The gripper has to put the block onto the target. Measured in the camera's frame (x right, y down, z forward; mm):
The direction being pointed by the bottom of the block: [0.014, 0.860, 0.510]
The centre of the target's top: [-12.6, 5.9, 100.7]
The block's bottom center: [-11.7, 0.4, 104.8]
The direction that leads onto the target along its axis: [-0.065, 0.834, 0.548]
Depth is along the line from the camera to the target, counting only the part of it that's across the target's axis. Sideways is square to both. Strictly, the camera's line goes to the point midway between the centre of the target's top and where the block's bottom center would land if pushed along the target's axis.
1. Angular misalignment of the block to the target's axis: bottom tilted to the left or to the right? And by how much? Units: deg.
4° right
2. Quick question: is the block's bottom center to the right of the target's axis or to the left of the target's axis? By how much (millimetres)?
1.4 mm right
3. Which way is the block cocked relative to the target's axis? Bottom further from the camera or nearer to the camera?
Nearer
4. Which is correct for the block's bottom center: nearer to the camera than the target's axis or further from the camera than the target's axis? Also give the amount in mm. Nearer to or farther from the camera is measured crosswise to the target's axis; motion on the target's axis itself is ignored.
6.4 mm further
